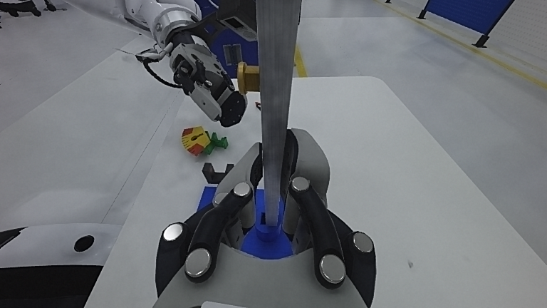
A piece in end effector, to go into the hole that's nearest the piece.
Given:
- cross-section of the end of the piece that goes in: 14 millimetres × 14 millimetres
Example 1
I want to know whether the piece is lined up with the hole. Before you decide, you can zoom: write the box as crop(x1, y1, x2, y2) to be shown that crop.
crop(230, 150, 330, 250)
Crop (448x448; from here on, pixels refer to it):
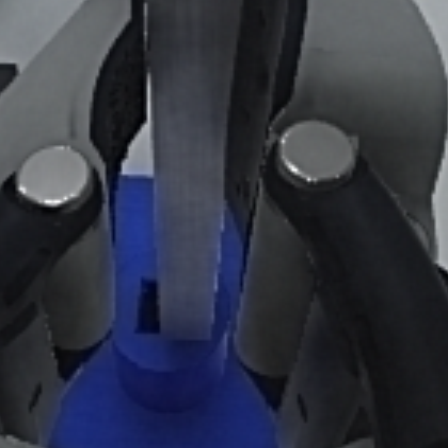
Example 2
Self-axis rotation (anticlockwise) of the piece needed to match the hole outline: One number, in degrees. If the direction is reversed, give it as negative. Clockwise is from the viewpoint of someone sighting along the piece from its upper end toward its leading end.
-1
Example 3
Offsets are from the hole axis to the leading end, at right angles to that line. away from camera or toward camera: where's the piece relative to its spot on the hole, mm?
toward camera, 2.9 mm
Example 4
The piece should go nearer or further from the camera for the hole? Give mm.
Further, 2.9 mm.
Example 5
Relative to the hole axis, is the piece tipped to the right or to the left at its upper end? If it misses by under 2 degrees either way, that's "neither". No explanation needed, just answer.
neither
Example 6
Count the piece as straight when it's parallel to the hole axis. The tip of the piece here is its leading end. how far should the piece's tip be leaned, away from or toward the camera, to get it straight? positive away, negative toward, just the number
-2°
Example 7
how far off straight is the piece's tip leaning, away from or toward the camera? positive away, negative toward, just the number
+2°
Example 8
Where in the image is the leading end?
(186, 314)
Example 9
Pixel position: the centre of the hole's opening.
(166, 306)
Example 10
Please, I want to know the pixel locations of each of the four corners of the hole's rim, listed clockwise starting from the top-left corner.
(142, 279), (194, 282), (191, 335), (137, 331)
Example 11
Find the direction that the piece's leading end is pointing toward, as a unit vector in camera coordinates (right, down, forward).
[-0.02, 0.63, 0.78]
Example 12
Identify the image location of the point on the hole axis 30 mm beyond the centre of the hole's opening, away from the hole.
(164, 262)
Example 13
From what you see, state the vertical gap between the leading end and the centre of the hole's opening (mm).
0.9
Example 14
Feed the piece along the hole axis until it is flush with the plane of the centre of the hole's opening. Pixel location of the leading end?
(186, 316)
